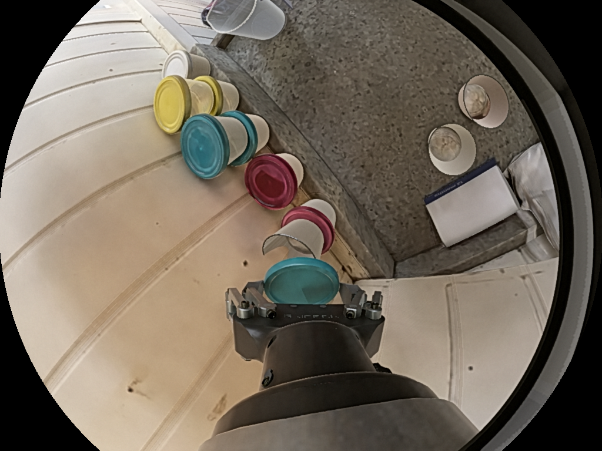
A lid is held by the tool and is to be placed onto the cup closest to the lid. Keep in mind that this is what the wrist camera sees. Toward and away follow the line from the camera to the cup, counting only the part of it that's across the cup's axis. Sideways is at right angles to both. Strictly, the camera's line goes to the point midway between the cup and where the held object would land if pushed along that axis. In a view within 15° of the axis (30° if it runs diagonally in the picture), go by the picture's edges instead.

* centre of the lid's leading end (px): (301, 284)
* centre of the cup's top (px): (288, 260)
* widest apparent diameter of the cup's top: 62 px
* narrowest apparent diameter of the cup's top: 40 px
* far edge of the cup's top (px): (279, 275)
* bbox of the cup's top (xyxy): [262, 234, 317, 282]
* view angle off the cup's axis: 50°
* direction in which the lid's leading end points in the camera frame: [-0.02, -0.57, 0.82]
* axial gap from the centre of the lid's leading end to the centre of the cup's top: 32.4 mm
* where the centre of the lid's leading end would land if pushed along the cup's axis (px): (312, 264)
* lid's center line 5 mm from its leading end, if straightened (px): (299, 287)

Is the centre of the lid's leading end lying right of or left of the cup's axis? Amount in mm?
27.3 mm right

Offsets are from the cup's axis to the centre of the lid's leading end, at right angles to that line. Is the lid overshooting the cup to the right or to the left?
right

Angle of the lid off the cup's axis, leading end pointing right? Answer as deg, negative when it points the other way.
-23

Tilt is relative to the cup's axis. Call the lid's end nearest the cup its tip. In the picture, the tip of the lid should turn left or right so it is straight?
right

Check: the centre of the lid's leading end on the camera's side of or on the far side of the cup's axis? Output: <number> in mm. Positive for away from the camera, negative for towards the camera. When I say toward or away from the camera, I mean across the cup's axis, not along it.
-15.5

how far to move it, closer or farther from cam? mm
farther, 15.5 mm
